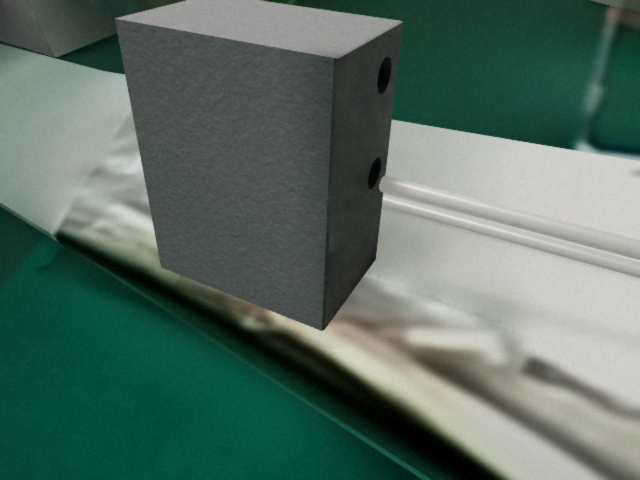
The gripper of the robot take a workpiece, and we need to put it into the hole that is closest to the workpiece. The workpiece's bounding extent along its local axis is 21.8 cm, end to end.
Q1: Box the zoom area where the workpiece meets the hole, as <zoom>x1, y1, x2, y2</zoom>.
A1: <zoom>300, 90, 450, 240</zoom>
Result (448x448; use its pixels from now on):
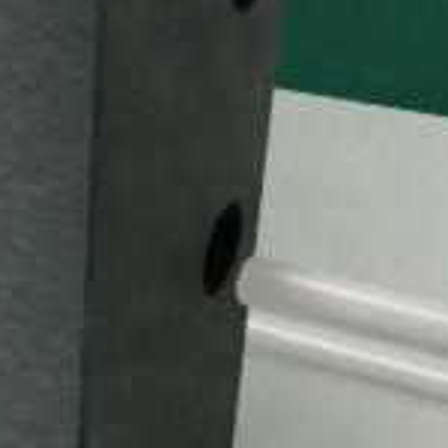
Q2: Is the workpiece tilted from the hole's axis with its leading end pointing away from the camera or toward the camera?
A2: Toward
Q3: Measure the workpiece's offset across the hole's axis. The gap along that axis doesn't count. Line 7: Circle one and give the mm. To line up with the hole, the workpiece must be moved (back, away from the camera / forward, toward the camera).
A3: Back, away from the camera, 2.4 mm
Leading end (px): [241, 277]
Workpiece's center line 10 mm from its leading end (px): [347, 305]
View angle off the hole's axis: 72.4 deg
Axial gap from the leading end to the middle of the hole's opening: 3.2 mm
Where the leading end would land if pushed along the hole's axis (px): [209, 269]
